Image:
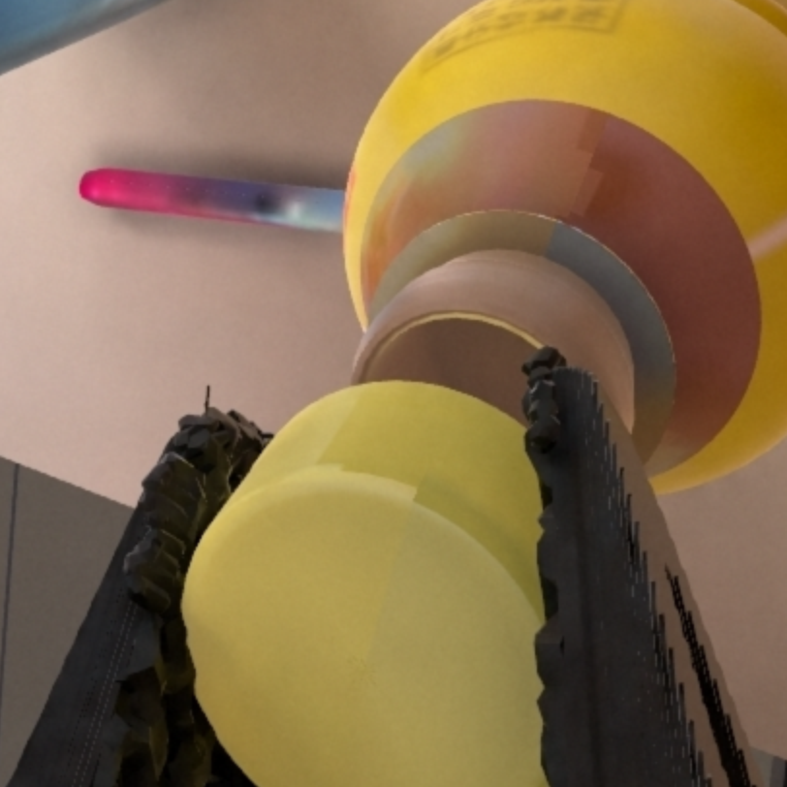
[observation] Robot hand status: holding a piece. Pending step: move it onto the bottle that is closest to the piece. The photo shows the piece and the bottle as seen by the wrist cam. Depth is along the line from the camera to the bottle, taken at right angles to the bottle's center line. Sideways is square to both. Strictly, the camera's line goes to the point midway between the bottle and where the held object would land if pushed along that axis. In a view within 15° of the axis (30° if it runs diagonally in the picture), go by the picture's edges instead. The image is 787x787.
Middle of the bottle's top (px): [471, 428]
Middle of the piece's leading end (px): [420, 555]
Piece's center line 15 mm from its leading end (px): [369, 656]
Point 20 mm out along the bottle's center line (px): [403, 534]
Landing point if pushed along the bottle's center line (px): [480, 455]
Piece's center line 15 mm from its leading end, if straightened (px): [356, 662]

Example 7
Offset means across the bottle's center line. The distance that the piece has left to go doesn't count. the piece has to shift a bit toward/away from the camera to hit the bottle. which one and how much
toward, 2 mm

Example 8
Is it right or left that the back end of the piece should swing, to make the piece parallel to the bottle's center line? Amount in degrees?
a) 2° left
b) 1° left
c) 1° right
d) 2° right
a

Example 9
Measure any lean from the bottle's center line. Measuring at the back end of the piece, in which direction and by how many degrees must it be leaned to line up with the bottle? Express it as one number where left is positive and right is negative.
+2°

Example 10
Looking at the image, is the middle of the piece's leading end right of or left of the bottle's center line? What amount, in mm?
Right, 2 mm

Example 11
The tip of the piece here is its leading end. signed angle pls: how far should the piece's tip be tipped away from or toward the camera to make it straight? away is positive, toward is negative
-4°

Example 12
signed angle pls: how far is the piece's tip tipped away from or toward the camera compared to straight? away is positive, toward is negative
+4°
